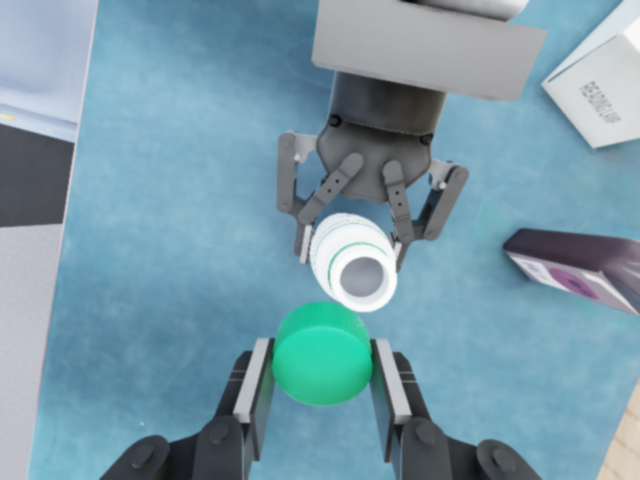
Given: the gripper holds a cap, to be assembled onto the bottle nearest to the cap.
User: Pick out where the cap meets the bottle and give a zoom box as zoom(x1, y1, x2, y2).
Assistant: zoom(230, 210, 450, 430)
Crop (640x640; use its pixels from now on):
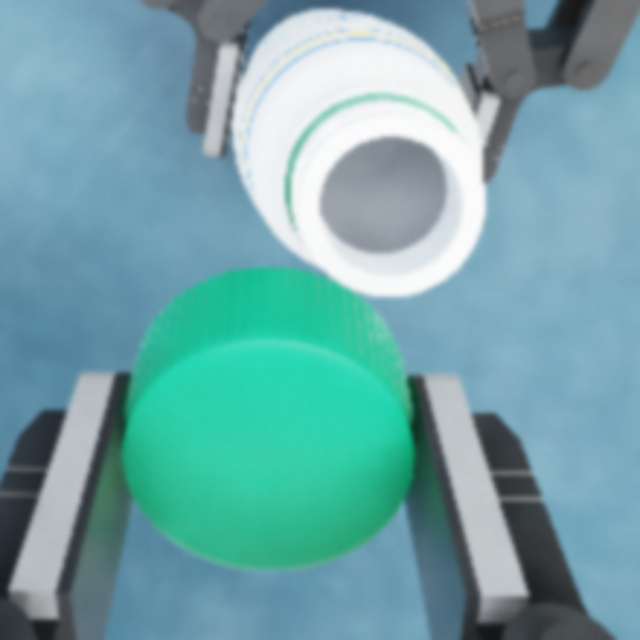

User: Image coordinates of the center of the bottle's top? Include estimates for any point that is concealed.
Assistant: (390, 207)

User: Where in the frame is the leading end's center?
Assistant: (269, 382)

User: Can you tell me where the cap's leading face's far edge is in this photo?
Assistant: (297, 485)

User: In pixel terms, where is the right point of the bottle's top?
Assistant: (485, 187)

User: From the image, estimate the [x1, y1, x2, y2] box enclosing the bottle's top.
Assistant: [296, 113, 486, 299]

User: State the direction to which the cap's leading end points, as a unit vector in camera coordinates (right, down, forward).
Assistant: [0.02, -0.33, 0.94]

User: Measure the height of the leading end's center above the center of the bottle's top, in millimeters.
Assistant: 23.3

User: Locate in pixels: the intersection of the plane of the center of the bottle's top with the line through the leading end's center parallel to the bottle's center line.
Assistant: (269, 323)

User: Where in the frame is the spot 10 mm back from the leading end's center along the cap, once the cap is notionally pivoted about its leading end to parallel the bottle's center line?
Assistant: (268, 414)

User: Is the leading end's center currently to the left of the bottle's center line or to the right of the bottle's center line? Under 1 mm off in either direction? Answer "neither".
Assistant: Left

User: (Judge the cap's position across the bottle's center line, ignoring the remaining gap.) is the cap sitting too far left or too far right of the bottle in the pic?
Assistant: too far left

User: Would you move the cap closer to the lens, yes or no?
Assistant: Yes

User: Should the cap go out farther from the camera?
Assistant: No

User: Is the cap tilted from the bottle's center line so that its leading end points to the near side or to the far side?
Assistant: Near side

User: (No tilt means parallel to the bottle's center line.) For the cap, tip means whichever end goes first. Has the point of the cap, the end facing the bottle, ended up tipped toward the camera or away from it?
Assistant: Toward the camera
